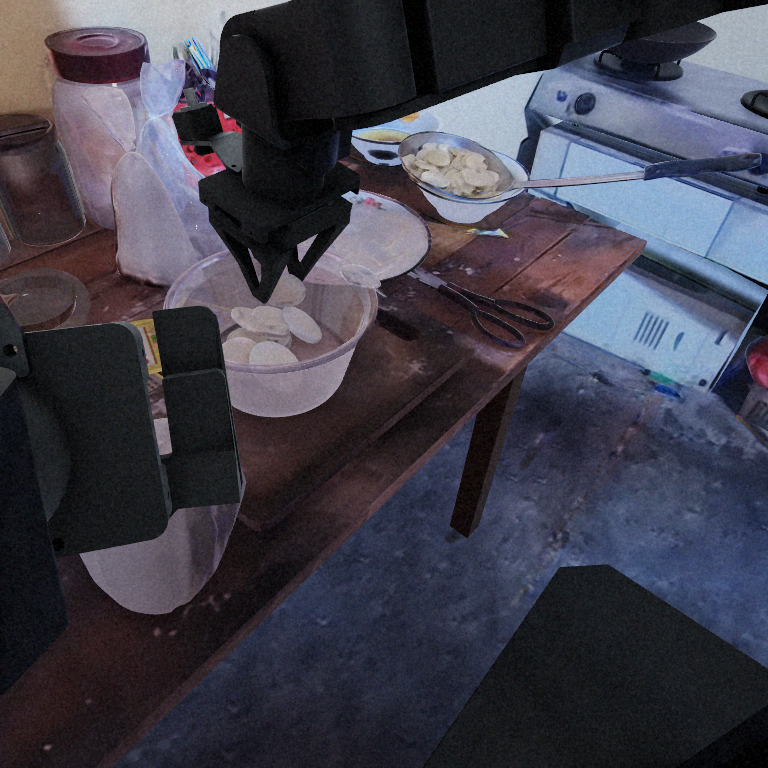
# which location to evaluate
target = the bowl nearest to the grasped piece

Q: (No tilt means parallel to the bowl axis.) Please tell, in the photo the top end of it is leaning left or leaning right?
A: right

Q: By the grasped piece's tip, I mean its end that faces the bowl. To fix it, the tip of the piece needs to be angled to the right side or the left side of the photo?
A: It needs to be angled to the right side.

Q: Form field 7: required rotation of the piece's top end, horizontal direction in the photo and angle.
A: Left, 8°

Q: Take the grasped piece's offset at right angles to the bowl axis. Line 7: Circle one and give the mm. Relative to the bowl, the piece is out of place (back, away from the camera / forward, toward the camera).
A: Forward, toward the camera, 8 mm

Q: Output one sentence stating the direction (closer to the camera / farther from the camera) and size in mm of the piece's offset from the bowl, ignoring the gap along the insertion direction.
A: The piece is 8 mm closer to the camera.

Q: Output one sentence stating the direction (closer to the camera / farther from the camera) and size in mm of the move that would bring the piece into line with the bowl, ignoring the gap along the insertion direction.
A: Move it 8 mm farther from the camera.

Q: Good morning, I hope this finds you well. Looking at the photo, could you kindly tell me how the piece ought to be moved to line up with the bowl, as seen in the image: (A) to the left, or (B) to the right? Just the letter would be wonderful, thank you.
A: A

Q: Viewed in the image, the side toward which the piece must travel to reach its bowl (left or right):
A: Left

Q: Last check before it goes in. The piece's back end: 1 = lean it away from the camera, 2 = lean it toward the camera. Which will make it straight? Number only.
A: 1

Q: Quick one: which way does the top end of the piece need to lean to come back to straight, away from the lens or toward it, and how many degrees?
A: Away from the lens, 8°
